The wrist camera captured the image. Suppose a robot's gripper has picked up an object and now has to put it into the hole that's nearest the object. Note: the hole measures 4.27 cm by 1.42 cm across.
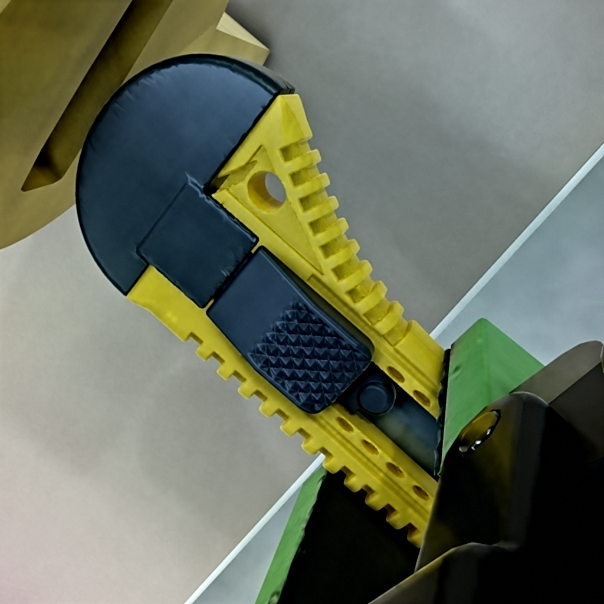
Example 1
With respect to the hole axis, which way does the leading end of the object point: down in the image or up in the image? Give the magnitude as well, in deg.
up, 1 degree
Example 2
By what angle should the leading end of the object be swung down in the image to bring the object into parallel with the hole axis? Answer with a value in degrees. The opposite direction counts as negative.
1
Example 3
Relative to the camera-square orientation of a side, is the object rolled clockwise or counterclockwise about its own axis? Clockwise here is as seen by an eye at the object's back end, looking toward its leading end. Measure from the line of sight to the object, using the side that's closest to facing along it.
counterclockwise
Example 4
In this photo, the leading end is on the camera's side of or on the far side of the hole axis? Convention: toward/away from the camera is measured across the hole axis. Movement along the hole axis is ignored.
camera's side
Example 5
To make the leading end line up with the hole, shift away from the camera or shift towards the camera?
away
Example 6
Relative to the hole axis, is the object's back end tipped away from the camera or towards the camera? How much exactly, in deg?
towards, 1 degree
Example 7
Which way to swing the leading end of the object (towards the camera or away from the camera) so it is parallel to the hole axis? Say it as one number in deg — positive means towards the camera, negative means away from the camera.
1
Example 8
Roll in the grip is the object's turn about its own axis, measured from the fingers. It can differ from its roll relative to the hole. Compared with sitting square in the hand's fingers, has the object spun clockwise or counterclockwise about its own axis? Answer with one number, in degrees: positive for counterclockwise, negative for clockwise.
1
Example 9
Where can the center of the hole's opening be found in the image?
(101,84)
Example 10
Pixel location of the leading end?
(110,111)
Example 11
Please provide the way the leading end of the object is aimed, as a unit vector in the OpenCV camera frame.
[-0.75, -0.66, 0.00]
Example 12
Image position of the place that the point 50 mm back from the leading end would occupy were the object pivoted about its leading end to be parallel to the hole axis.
(372,330)
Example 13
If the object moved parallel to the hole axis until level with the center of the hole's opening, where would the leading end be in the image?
(75,81)
